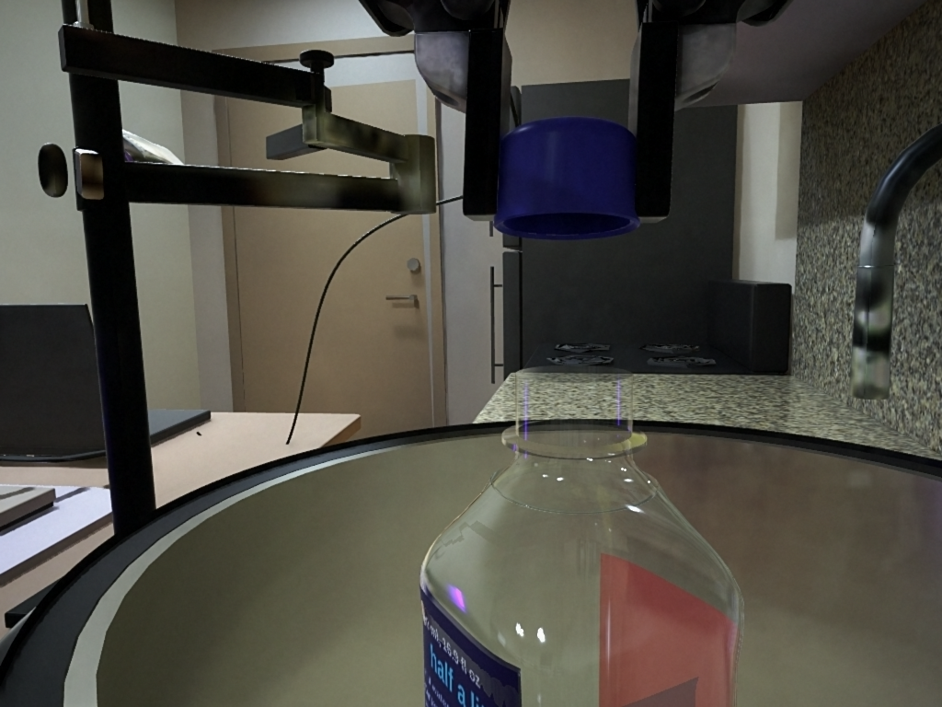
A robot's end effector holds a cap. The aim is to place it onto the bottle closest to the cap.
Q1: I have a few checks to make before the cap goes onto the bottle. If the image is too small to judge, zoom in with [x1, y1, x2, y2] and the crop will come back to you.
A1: [320, 0, 770, 450]
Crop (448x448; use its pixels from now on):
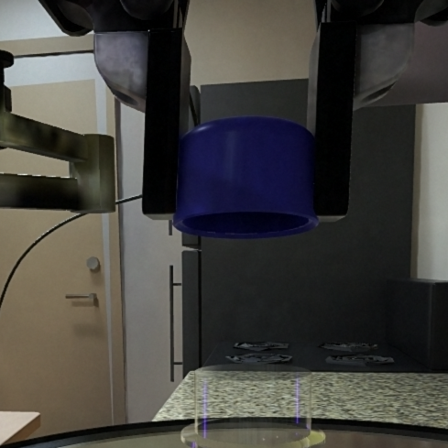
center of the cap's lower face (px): x=244, y=226
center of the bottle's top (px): x=252, y=371
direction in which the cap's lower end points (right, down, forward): [-0.02, 1.00, -0.01]
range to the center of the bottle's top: 15.0 cm
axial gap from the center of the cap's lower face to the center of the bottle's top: 32 mm
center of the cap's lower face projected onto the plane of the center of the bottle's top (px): x=244, y=370

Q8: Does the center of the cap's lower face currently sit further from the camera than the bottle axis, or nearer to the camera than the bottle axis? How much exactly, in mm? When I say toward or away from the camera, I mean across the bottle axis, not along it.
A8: further, 2 mm

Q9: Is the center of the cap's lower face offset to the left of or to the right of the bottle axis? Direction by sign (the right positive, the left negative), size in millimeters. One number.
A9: -2

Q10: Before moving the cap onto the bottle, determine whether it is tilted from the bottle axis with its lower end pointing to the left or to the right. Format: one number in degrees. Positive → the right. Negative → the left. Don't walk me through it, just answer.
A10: -0.7

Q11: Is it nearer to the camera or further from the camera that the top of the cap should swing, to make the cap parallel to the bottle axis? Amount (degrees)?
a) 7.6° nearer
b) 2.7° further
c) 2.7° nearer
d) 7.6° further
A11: a
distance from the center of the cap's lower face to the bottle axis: 3 mm
